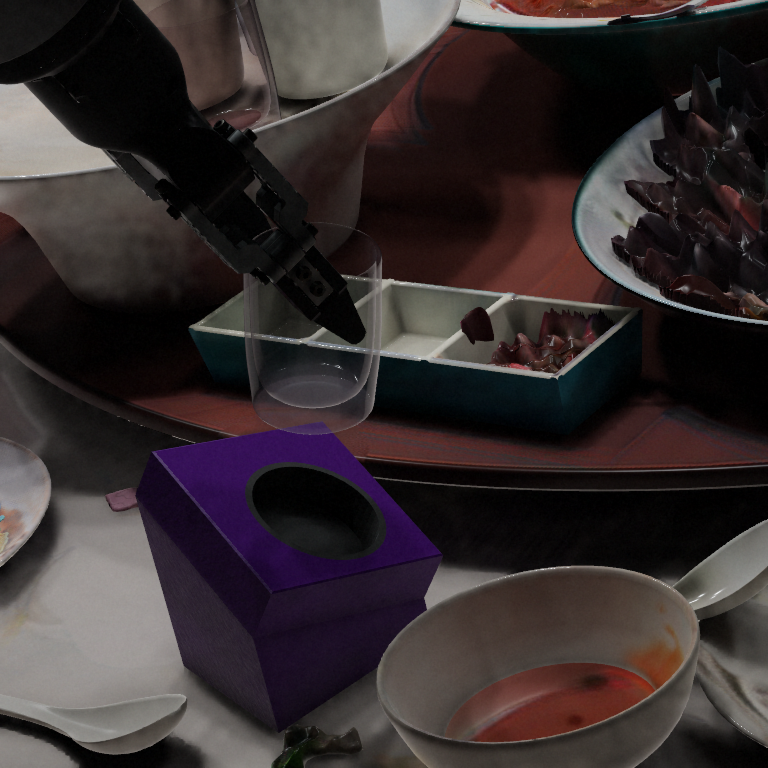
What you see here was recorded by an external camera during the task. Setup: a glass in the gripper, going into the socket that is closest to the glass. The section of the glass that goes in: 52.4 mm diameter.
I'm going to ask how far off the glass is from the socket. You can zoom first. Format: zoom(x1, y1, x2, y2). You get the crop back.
zoom(80, 240, 500, 660)
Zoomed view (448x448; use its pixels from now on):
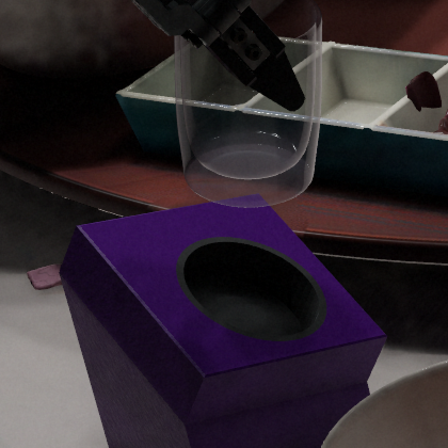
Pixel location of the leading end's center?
(248, 175)
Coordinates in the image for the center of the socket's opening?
(251, 288)
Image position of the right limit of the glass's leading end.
(312, 182)
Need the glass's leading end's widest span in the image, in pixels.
129 px
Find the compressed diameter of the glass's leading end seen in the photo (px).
66 px
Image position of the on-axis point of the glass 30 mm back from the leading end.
(248, 106)
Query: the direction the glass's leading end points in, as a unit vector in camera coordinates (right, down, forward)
[-0.01, 0.86, 0.50]
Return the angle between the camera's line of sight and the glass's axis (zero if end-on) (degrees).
59 deg
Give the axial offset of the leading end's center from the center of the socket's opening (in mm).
38.3 mm
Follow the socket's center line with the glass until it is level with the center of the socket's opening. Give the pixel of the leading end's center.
(217, 252)
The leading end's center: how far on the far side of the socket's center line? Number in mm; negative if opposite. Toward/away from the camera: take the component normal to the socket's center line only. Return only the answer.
+13.3
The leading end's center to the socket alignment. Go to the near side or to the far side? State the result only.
near side
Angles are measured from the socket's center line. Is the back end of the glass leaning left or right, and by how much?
Left, 19°
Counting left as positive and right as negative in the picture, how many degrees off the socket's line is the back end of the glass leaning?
19°
